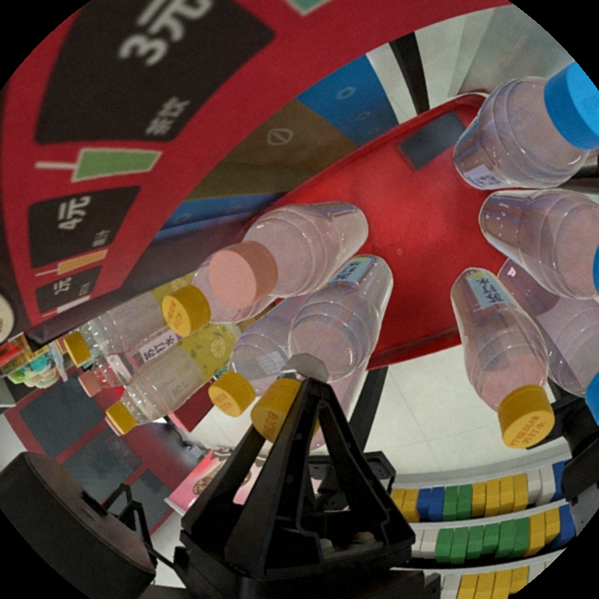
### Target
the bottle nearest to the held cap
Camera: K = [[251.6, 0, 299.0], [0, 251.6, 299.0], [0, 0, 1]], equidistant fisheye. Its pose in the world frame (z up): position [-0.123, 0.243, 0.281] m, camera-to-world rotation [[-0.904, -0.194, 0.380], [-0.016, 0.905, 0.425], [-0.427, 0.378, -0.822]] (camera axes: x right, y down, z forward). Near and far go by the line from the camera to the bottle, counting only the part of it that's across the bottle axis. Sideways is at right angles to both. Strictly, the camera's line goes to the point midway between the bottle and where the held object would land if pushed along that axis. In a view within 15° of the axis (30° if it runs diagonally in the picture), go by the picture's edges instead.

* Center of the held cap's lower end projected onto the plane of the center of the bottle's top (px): (306, 389)
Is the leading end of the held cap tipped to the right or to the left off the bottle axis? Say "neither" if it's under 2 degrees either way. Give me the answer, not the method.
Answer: neither
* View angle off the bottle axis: 51 degrees
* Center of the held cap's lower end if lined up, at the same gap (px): (286, 402)
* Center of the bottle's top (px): (296, 388)
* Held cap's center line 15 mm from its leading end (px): (281, 424)
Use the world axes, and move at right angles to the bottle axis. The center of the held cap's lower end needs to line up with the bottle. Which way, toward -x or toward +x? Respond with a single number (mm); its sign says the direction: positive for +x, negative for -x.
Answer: 5.4
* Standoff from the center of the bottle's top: 11.1 mm
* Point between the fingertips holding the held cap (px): (293, 397)
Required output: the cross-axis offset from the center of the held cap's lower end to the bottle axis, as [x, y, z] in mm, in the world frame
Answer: [5.4, 1.6, 0.0]
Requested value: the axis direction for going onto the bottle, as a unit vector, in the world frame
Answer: [0.00, 0.00, -1.00]
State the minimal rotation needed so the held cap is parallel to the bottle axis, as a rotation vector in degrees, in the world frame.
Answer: [-1, -1, 0]
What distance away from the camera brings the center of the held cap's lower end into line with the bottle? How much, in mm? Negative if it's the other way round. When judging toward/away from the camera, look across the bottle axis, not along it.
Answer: 3.5
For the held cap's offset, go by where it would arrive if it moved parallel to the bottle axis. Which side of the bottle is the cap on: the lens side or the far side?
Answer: the lens side
